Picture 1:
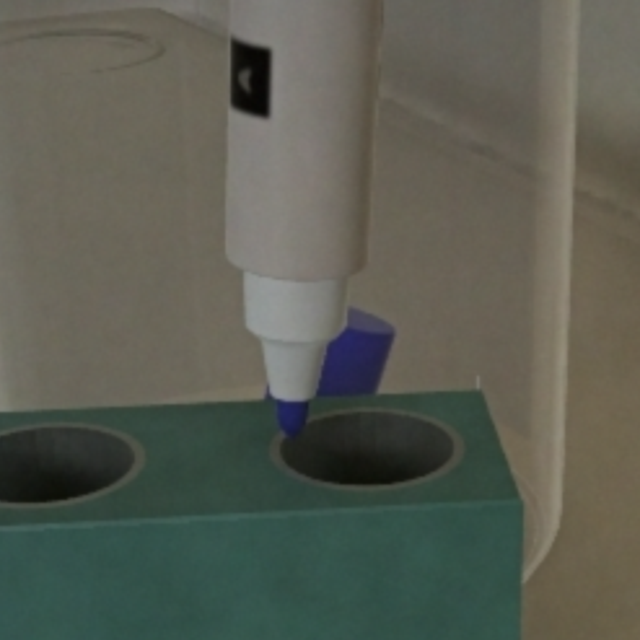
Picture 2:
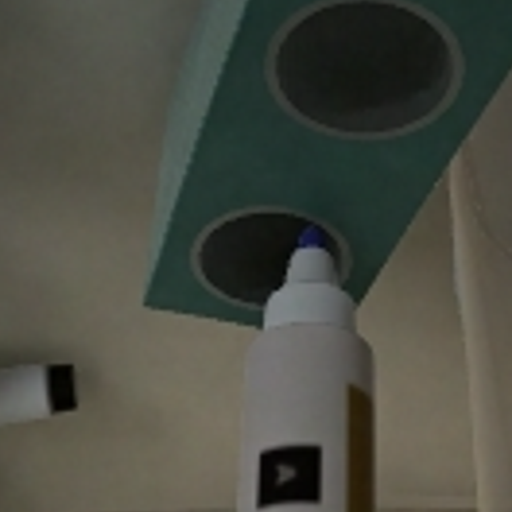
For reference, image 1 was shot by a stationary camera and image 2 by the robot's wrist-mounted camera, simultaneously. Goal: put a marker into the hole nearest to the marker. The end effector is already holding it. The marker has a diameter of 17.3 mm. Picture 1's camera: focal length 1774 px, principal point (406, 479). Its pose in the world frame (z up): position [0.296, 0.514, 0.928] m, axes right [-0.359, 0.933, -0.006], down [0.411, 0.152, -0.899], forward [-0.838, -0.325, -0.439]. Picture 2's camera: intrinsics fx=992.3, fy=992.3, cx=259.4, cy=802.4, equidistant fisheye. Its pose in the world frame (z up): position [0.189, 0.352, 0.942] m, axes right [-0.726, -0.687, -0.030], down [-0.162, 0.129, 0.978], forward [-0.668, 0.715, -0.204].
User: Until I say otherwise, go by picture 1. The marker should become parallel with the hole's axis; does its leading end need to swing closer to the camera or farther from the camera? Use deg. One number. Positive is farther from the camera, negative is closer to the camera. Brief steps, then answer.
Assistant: If it were straight, the marker would be seen about 65° from end-on
It's seen about 66° from end-on
Its back end leans 66 - 65 = 1° farther from the camera, so its leading end points closer to the camera
Answer: 1
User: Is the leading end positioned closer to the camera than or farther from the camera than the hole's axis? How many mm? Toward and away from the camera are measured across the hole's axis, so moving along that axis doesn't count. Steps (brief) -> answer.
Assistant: Picture 1: leading end at (291, 436), hole at (367, 447)
Picture 2: leading end at (312, 229), hole at (270, 261)
Let g be the gap along the axis, d the offset away from picture 1's camera, and s the offset to the right in picture 1
s ≈ -9.4 mm
In picture 1 it looks 1.5 mm out along the axis: 0.91 g + 0.42 d + 0.01 s = 1.5
In picture 2 it looks 5.8 mm across the axis (right is positive): 0.95 d - 0.32 s = 5.8
Solving: g = 0.4 mm, d = 2.9 mm
Answer: Farther, 2.9 mm
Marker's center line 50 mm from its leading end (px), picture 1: (306, 33)
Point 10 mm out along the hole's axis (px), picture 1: (365, 372)
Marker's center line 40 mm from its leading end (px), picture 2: (307, 463)
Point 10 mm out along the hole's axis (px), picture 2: (269, 309)
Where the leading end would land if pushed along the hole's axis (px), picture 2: (312, 227)
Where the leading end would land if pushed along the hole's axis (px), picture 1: (291, 439)
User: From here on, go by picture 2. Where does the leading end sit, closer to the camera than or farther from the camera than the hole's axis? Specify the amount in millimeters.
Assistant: Closer, 7.8 mm
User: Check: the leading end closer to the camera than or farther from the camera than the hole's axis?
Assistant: Closer
